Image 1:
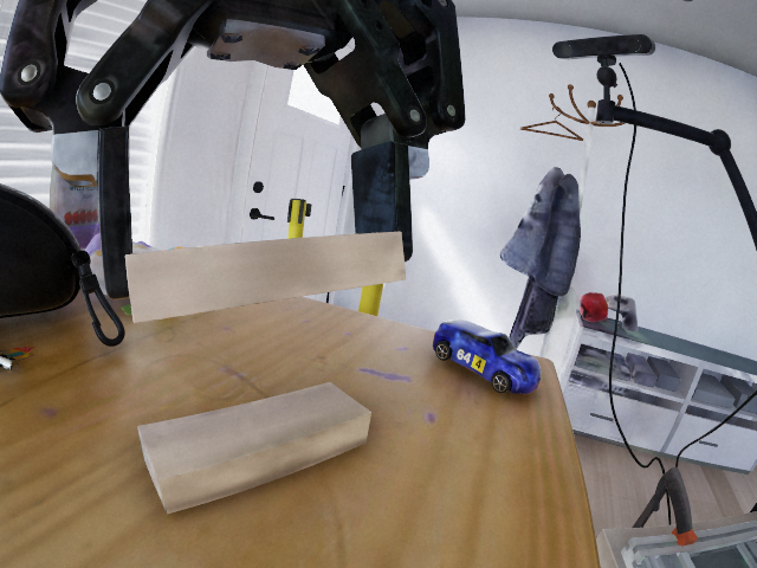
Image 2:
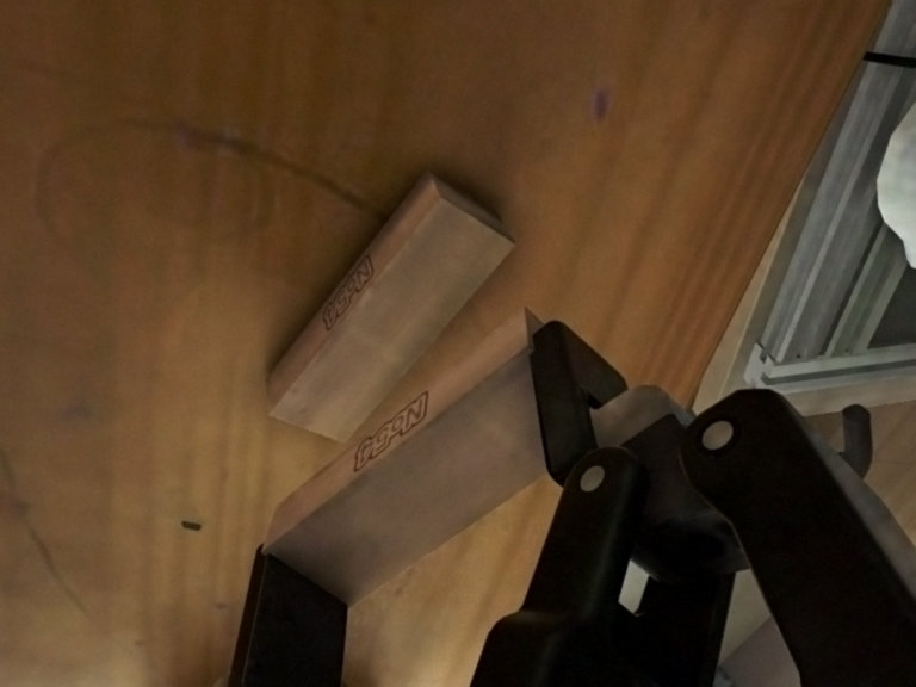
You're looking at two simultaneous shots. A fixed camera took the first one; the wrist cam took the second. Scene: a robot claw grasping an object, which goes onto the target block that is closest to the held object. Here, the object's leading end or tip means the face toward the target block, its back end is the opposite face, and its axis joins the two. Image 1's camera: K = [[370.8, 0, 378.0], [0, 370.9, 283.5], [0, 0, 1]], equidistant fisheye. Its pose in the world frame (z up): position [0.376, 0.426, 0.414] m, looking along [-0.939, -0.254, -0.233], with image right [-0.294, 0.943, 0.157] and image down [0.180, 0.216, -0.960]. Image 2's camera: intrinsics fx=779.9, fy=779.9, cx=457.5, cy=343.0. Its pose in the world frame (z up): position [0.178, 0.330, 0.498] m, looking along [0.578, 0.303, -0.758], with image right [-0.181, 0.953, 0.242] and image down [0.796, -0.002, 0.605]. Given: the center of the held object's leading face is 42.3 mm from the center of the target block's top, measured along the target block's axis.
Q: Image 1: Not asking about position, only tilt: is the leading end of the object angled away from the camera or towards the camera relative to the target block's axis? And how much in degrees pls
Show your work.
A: If it were straight, the object would be seen about 73° from end-on
It's seen about 85° from end-on
Its back end leans 85 - 73 = 12° away from the camera, so its leading end points towards the camera
Answer: Towards, 12°
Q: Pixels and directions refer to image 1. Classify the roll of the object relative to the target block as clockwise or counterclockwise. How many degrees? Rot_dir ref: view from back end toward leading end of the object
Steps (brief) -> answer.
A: Across its leading end, its midline runs from (134, 318) to (381, 280)
Matched to the target block, that would run from (135, 320) to (372, 280)
So it's rolled about 7° clockwise
Answer: Clockwise, 7°
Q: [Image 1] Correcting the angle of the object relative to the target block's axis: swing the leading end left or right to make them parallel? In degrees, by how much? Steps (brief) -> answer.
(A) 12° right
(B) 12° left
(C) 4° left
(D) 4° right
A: Leading end at (272, 296)
10 mm back along its center line: (268, 260)
If it were straight, that would be at (275, 261)
The difference has a component of 7.5 px left
At about 3.69 px/mm, that's 7.5 / 3.69 = 2.0 mm
Its back end leans asin(2.0 / 10) = 12° that way, so its leading end points right
Answer: B
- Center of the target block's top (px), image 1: (260, 422)
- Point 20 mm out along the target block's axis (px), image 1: (261, 368)
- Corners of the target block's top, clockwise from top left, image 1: (136, 425), (330, 380), (373, 412), (156, 480)
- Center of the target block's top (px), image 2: (387, 332)
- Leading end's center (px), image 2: (431, 447)
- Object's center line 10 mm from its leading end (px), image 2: (428, 478)
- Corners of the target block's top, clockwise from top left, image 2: (441, 194), (518, 243), (344, 444), (265, 415)
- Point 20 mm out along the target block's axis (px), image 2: (402, 383)
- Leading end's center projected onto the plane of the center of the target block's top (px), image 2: (395, 330)
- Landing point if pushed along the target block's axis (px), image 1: (266, 423)
